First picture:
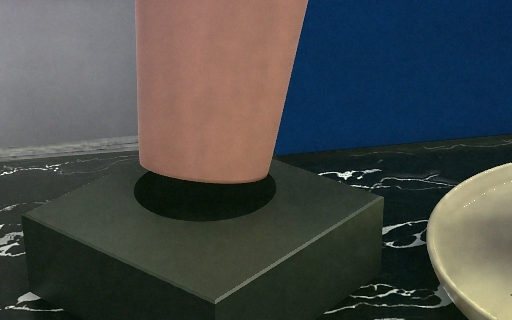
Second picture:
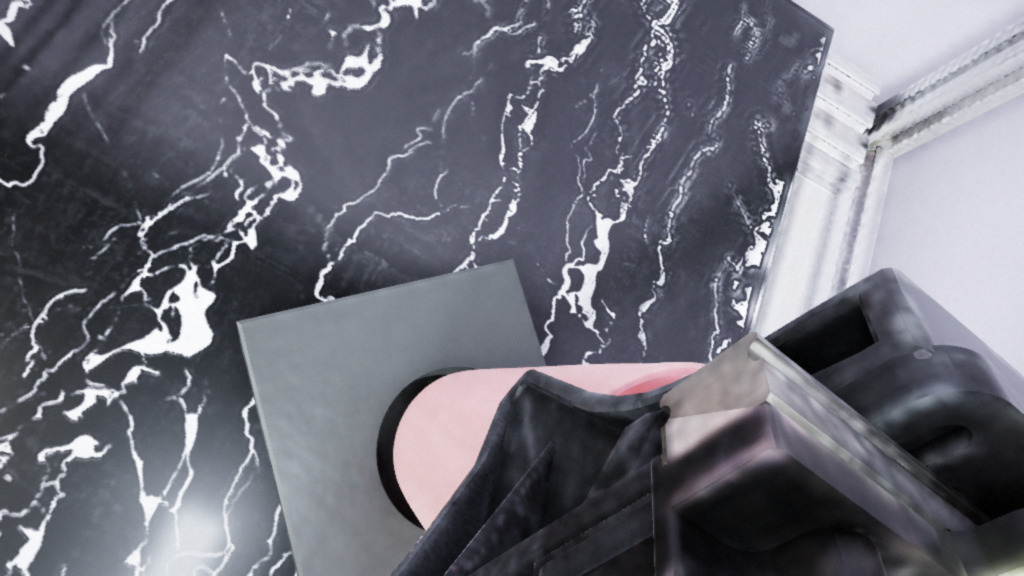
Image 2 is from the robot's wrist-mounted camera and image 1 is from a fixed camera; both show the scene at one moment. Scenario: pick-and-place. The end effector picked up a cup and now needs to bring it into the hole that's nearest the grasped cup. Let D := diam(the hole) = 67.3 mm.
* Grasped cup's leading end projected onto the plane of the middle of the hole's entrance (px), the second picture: [460, 448]
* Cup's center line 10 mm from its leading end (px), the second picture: [477, 452]
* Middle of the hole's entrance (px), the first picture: [205, 187]
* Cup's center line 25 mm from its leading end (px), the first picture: [209, 116]
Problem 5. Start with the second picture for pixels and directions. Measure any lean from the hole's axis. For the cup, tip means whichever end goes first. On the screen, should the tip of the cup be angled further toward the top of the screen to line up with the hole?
No
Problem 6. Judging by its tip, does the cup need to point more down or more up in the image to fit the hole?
down
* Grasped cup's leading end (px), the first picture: [203, 168]
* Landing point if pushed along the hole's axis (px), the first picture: [204, 187]
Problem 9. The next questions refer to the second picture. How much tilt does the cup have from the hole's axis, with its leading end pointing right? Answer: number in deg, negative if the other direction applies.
-7
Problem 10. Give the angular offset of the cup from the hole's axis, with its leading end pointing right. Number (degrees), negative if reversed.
-7
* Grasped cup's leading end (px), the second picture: [467, 447]
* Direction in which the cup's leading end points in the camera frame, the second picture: [-0.43, 0.01, 0.90]
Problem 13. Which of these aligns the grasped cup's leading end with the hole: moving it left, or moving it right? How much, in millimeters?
0.2 mm left
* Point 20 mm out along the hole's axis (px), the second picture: [473, 447]
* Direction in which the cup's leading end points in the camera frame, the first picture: [-0.11, 0.97, 0.21]
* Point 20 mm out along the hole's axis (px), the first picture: [204, 149]
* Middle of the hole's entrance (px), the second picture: [460, 449]
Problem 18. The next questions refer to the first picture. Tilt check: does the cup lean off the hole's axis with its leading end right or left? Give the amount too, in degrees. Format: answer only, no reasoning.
8° left
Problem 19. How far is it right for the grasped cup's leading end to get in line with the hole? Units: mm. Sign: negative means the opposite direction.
0.5
